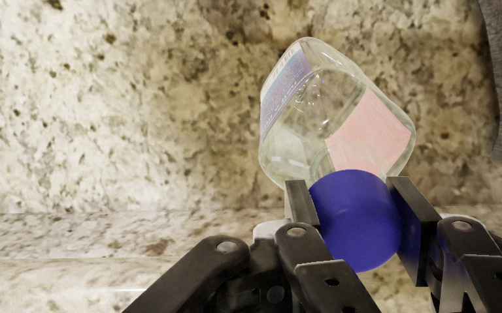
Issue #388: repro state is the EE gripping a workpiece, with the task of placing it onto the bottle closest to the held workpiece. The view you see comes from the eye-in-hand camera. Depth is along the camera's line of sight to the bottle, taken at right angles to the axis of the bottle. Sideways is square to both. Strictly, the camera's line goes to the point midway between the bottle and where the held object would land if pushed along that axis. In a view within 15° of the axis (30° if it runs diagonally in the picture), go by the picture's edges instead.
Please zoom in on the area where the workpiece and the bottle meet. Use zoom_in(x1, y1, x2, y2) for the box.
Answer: zoom_in(260, 120, 440, 300)
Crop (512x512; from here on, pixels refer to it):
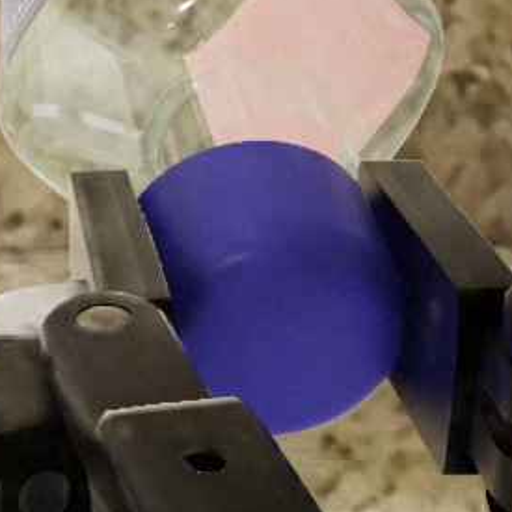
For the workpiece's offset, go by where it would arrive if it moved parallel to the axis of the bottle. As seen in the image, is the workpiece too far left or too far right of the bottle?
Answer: Too far left
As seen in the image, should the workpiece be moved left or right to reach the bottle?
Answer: Right
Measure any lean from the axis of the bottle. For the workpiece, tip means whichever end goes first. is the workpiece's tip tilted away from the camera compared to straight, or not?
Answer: no
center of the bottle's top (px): (269, 204)
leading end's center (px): (244, 244)
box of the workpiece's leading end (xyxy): [118, 138, 372, 340]
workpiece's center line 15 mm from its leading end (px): (269, 324)
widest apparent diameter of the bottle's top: 202 px
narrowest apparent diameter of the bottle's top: 177 px
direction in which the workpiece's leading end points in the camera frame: [-0.02, -0.52, 0.85]
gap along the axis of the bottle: 8.7 mm
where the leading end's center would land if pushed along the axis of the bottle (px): (234, 214)
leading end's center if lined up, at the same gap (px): (281, 234)
